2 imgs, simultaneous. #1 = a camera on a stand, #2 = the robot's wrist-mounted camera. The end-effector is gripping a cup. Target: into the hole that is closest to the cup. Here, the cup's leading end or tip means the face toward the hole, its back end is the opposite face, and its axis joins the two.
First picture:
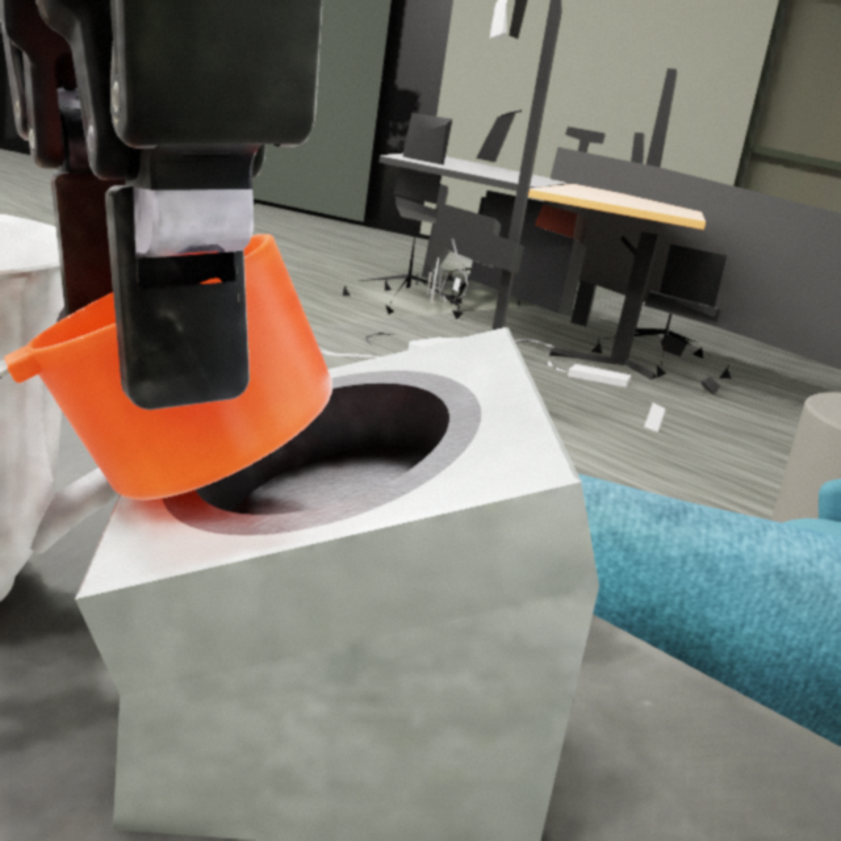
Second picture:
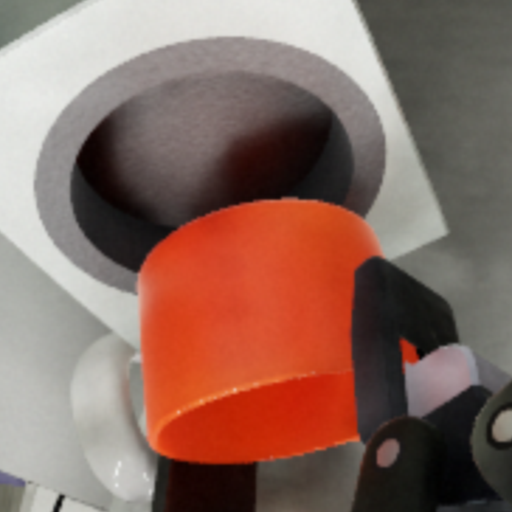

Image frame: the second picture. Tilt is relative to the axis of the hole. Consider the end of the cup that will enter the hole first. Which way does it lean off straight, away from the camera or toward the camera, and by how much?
Toward the camera, 10°
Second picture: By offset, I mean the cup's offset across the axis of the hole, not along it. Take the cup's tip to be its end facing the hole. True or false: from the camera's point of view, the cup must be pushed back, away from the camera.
False
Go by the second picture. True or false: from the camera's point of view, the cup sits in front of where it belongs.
False
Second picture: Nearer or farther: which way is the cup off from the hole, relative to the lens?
Farther
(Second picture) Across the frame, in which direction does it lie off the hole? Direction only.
right
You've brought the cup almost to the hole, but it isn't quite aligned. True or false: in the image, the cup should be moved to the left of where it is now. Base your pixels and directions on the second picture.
True
